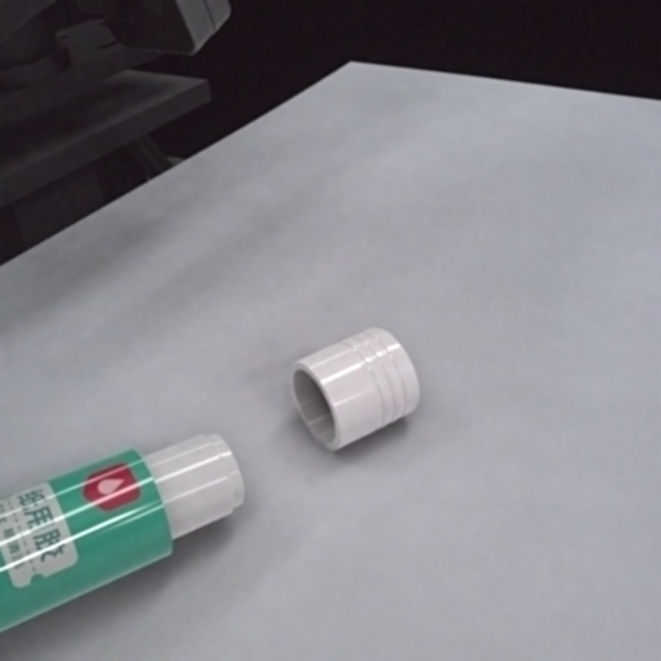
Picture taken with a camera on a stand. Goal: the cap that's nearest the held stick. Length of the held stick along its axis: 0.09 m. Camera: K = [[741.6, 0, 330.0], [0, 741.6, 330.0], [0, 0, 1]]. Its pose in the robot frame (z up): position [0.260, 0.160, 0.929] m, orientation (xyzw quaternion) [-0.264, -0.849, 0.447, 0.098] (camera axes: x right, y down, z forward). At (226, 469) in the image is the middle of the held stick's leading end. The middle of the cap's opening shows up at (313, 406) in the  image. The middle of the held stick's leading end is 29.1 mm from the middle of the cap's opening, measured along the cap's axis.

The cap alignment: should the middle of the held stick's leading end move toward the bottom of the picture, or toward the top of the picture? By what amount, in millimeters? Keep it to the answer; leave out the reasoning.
up, 5 mm
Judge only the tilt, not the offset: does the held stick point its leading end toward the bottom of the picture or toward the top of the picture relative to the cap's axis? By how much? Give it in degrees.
down, 3°
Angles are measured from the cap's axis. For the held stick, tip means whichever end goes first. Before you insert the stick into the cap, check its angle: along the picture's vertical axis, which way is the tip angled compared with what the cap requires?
Down
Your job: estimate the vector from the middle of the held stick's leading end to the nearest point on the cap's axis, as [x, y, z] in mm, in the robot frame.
[0.0, -8.6, -2.1]
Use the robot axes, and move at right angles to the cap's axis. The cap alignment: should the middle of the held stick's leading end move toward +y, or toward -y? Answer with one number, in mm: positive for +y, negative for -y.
-9
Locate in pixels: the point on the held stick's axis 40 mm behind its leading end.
(55, 540)
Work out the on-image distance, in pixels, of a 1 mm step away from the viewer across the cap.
1.3
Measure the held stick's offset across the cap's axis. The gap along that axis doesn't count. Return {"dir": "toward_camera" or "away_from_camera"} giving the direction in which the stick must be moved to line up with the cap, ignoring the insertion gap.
{"dir": "away_from_camera"}
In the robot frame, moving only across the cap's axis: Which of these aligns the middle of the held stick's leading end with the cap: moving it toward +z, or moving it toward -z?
-z
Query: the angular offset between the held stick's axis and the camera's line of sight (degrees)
73°
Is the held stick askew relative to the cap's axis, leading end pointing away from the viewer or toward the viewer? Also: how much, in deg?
away, 5°
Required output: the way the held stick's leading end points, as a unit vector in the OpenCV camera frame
[0.83, -0.28, 0.47]
